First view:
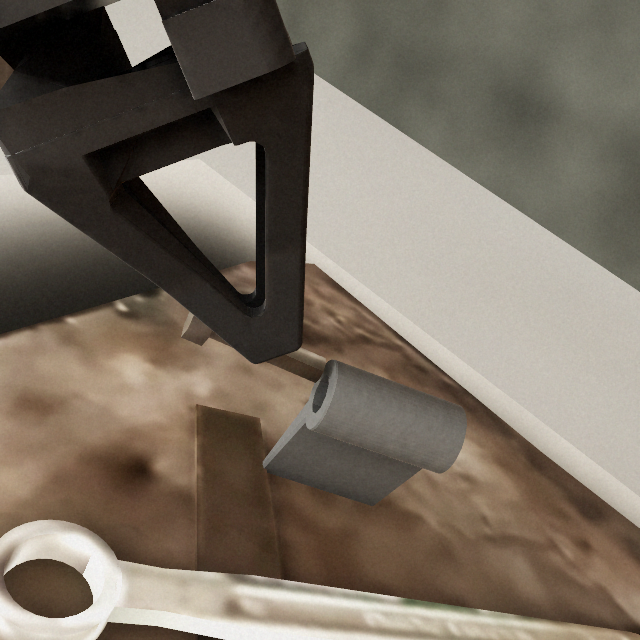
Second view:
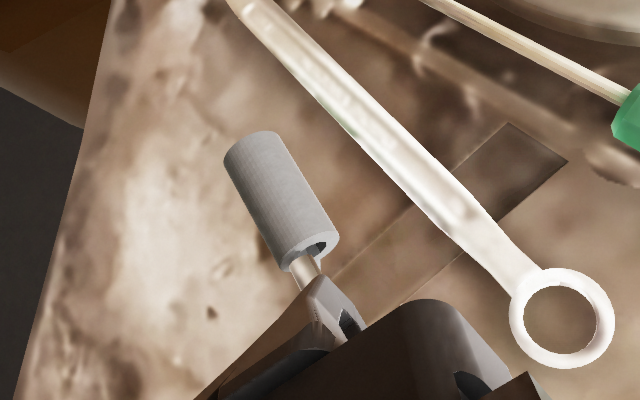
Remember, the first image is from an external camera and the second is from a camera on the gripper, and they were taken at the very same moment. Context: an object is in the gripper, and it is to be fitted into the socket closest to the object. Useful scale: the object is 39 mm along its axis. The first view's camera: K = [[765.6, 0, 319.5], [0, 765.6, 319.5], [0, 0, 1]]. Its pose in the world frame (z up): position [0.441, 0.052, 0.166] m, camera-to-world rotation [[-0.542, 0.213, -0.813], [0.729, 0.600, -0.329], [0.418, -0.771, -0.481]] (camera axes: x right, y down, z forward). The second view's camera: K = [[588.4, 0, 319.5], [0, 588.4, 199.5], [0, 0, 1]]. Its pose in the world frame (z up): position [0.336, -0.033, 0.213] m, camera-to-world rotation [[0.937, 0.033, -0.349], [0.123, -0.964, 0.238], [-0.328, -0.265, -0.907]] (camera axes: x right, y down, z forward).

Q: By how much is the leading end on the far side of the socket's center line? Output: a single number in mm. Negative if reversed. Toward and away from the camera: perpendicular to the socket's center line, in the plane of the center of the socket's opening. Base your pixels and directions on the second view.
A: -4.9

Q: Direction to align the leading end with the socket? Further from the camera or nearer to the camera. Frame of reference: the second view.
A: further

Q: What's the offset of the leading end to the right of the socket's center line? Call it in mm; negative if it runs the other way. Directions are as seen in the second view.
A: -3.9

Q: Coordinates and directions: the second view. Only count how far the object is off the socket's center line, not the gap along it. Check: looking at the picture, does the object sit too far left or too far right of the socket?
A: Too far left

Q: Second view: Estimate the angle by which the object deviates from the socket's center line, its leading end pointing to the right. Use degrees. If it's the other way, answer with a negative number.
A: 1

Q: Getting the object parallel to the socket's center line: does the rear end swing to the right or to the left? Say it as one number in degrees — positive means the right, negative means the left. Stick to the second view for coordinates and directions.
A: 1
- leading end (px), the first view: (319, 370)
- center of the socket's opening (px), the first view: (320, 394)
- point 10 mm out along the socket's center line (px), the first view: (287, 382)
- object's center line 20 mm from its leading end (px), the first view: (255, 342)
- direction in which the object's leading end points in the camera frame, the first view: [0.88, 0.40, 0.27]
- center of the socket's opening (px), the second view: (310, 252)
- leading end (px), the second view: (300, 262)
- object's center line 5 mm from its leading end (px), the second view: (308, 275)
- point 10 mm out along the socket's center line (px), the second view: (325, 280)
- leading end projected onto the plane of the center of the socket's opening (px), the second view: (296, 254)
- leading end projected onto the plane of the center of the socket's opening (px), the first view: (328, 373)
